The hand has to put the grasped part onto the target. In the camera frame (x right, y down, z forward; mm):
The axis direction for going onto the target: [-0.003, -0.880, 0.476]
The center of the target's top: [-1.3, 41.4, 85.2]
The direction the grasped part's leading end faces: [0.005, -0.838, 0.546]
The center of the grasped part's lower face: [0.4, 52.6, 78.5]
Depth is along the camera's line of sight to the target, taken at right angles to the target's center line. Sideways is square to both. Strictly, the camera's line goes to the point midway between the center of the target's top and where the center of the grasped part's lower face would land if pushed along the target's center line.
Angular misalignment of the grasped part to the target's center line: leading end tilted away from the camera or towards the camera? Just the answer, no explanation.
Away
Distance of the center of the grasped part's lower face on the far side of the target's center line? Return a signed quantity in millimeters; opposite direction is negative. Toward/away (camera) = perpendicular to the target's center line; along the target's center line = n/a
-0.6
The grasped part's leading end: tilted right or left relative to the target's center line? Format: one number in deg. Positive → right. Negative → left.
0.5
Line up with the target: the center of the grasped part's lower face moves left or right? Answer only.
Left
